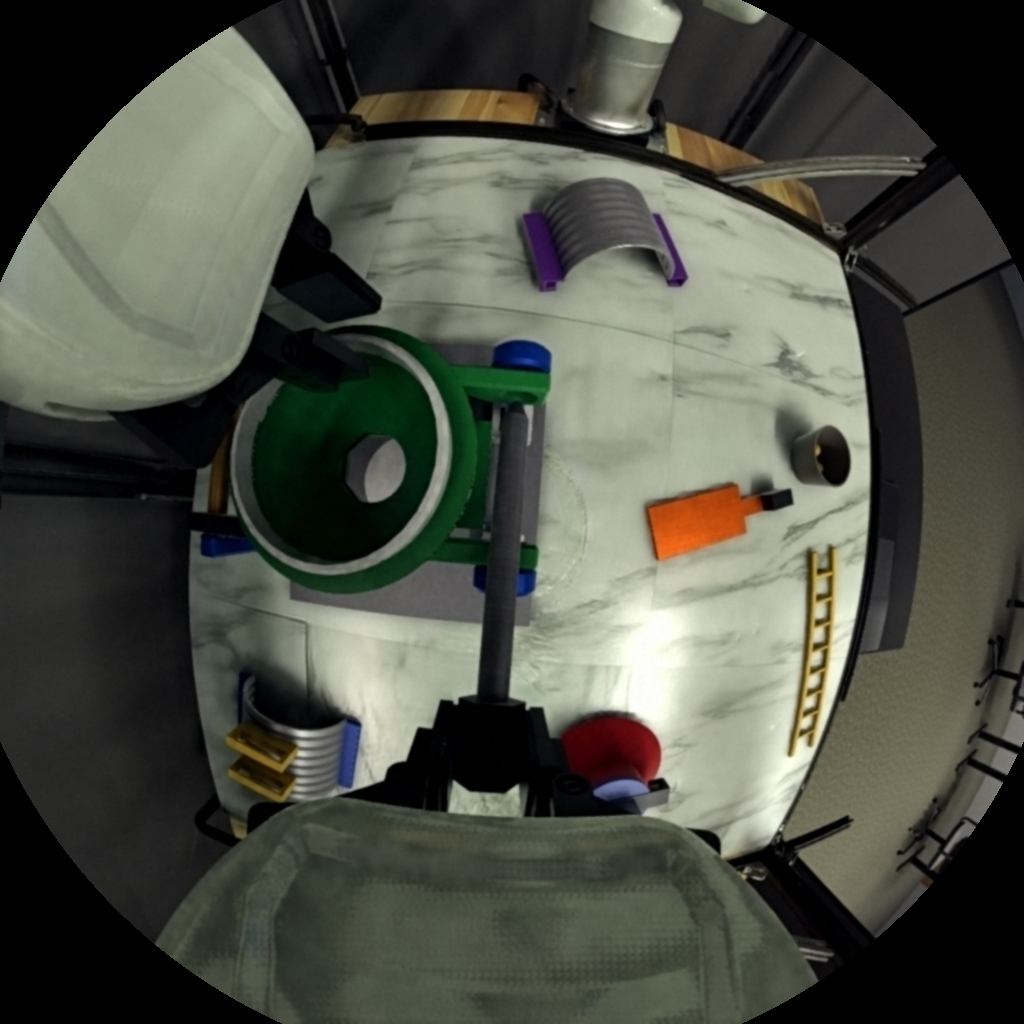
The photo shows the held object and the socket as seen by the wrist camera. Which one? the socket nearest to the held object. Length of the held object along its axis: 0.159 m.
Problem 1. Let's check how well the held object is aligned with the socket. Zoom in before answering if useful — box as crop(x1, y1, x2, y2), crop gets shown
crop(460, 350, 580, 470)
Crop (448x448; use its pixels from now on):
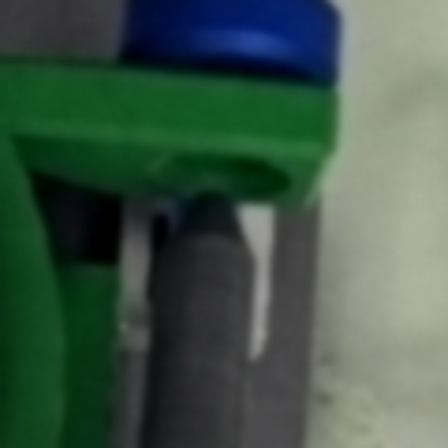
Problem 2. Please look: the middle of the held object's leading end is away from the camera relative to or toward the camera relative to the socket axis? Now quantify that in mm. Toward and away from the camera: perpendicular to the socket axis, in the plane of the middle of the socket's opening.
toward, 1.9 mm
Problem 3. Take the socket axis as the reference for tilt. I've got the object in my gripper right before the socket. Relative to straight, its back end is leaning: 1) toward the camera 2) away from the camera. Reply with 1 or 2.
1
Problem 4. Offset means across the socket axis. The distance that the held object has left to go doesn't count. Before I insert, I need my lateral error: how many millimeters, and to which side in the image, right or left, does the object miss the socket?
0.7 mm, left
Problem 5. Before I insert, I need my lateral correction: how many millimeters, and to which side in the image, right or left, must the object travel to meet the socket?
0.7 mm, right
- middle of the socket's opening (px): [220, 176]
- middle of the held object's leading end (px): [212, 197]
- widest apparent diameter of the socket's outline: 130 px
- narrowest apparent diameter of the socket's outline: 40 px
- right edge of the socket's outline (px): [286, 181]
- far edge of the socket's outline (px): [218, 195]
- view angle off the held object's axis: 56 deg
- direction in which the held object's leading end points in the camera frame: [0.08, -0.95, 0.31]
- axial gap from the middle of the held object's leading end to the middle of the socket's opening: 3.5 mm
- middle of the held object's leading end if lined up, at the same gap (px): [218, 202]
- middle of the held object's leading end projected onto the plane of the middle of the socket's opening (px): [214, 171]
